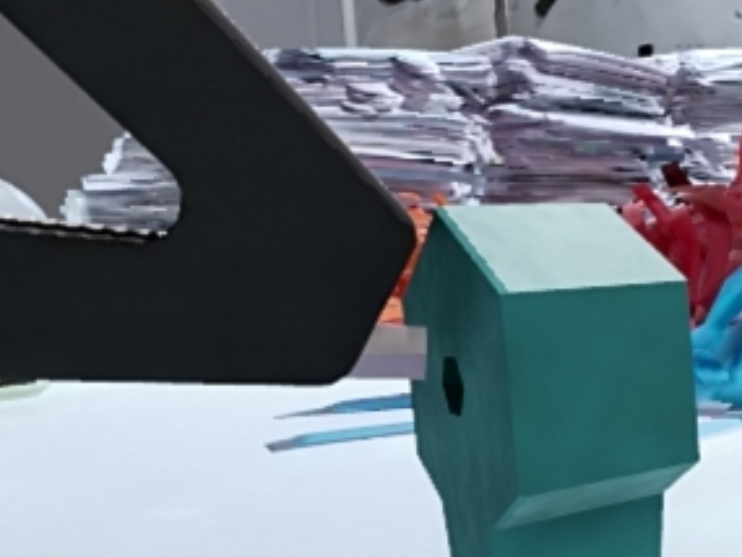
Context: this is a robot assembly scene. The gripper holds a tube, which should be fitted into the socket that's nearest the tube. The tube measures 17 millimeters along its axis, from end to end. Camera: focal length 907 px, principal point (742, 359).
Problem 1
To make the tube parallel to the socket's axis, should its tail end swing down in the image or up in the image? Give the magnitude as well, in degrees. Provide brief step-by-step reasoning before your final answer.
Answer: Leading end at (424, 352)
10 mm back along its center line: (293, 350)
If it were straight, that would be at (295, 366)
The difference has a component of 16.7 px up in the image
At about 12.61 px/mm, that's 16.7 / 12.61 = 1.3 mm
Its tail end leans asin(1.3 / 10) = 7° that way, so its leading end points down in the image
Final answer: Down, 7°
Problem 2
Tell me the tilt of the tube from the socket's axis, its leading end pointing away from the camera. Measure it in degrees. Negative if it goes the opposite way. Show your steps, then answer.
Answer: If it were straight, the tube would be seen about 74° from end-on
It's seen about 86° from end-on
Its tail end leans 86 - 74 = 12° away from the camera, so its leading end points toward the camera
Final answer: -12
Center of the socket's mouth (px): (452, 386)
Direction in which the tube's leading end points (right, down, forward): [0.92, 0.02, 0.39]
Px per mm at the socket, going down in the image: 11.5
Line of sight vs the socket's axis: 72°
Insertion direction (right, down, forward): [0.81, -0.11, 0.58]
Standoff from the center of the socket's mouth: 2.3 mm
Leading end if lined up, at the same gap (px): (425, 389)
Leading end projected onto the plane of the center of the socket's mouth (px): (451, 349)
